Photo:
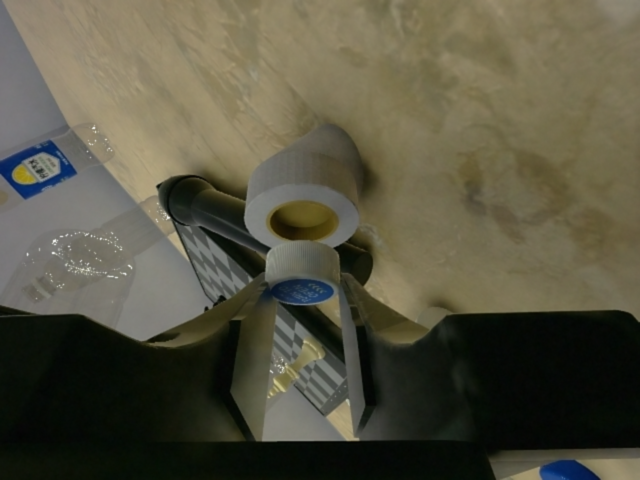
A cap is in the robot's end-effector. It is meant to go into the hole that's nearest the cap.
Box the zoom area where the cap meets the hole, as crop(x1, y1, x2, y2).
crop(210, 130, 390, 310)
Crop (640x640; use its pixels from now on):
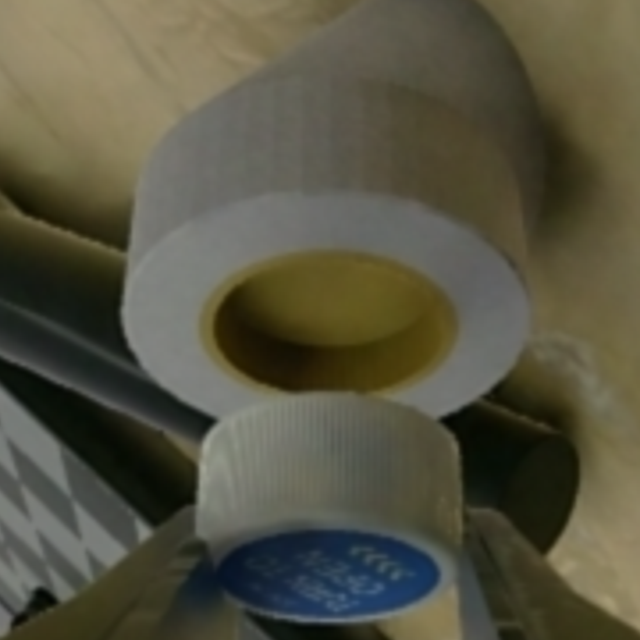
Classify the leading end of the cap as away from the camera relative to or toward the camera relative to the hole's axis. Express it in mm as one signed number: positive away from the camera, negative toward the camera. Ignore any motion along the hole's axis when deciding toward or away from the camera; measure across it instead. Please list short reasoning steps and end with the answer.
Leading end at [331, 456], hole at [329, 333]
Gap along the axis ≈ 24.6 mm
Pushed straight in, it lands at [330, 292]
Its miss has a component of 41.5 px toward the camera
Scale that way ≈ 4.59 px/mm
Offset = 41.5 / 4.59 = 9.0 mm
So: -9.0
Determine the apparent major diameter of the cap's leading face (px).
257 px
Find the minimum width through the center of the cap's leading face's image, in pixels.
124 px
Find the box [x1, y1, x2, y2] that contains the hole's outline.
[212, 259, 443, 397]
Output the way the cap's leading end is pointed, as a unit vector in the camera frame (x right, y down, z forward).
[-0.01, -0.85, 0.53]
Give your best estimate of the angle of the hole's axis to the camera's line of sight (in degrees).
54°
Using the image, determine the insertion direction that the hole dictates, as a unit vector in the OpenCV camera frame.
[-0.03, -0.83, 0.55]
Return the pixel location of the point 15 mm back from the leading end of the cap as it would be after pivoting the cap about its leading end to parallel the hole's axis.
[331, 573]
